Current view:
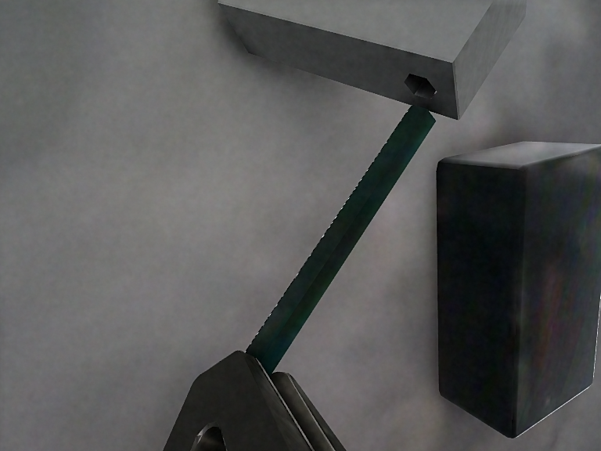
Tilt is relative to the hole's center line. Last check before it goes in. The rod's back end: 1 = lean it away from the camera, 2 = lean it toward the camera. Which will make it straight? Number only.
1
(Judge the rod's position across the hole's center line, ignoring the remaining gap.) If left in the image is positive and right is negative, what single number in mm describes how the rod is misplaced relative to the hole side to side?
-4 mm
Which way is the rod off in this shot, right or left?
It's off to the right.
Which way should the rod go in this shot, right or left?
It should go left.
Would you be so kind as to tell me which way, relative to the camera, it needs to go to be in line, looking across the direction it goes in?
Toward the camera
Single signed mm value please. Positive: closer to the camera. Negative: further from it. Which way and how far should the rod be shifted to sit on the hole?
6
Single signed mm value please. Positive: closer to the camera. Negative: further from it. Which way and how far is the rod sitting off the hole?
-6
